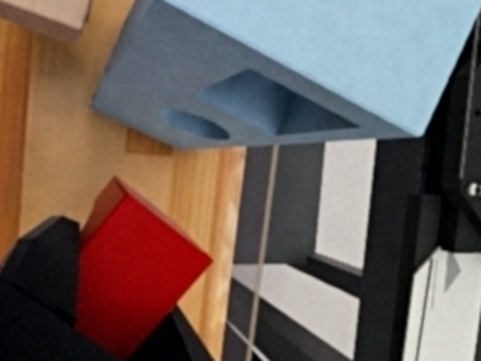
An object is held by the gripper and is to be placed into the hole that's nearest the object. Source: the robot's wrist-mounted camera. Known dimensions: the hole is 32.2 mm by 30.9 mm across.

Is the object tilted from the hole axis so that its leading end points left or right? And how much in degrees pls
17° right
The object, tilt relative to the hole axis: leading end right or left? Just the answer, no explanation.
Right
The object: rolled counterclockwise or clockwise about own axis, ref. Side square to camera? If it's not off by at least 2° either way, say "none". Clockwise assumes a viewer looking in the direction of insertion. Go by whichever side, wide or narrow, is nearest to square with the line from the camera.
Clockwise
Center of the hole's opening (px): x=264, y=108
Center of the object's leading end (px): x=159, y=212
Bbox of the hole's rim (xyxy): [191, 67, 362, 135]
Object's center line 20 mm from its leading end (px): x=116, y=263
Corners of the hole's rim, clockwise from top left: x=191, y=94, x=249, y=67, x=362, y=127, x=275, y=135
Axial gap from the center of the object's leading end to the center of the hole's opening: 3.8 cm
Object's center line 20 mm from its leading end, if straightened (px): x=132, y=275
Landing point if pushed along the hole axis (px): x=211, y=91
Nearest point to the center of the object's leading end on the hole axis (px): x=209, y=234
